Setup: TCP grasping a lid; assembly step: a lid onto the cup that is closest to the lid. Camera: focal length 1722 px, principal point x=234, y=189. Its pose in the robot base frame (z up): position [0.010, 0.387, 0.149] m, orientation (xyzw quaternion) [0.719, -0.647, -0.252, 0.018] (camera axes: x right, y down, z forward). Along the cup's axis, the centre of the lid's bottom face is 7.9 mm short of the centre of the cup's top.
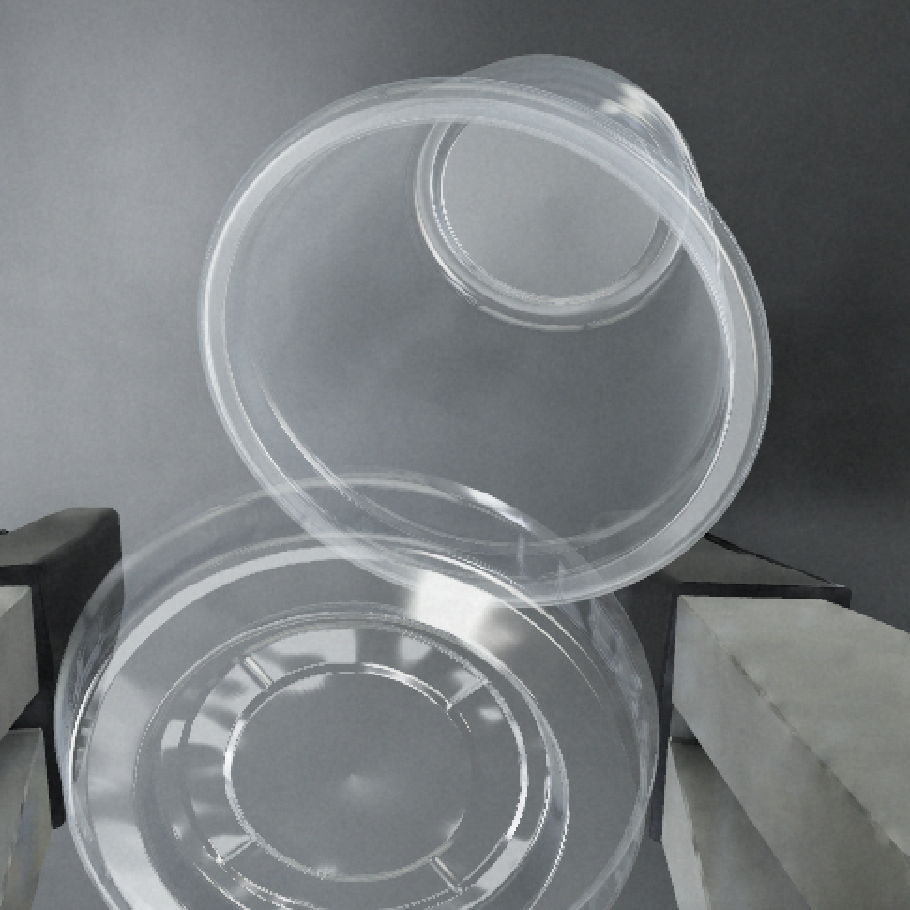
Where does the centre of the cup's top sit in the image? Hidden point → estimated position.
x=464, y=362
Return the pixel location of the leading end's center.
x=352, y=738
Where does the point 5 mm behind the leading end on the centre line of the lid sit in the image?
x=351, y=778
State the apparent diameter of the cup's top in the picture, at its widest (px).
594
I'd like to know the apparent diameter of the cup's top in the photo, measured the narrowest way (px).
510
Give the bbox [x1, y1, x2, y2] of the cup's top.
[189, 84, 769, 614]
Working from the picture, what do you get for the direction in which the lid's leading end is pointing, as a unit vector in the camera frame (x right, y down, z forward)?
[0.07, -0.30, 0.95]
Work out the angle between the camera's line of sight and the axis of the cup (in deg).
29
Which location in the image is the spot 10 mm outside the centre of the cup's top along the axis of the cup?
x=432, y=425
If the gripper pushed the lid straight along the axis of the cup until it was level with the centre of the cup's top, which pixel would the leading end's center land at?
x=379, y=678
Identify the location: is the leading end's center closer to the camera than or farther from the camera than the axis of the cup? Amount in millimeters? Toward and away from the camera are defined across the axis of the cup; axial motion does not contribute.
30.3 mm farther
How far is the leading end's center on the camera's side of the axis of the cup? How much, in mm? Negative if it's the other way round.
-30.3
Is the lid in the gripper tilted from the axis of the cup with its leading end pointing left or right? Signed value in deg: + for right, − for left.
-13
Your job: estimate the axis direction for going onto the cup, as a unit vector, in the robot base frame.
[0.00, 0.00, -1.00]
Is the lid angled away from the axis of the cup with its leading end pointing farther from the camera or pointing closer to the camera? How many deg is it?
10° farther
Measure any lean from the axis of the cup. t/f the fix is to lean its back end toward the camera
false
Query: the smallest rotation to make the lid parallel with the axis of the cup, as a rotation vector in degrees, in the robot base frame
[-15, -5, 0]
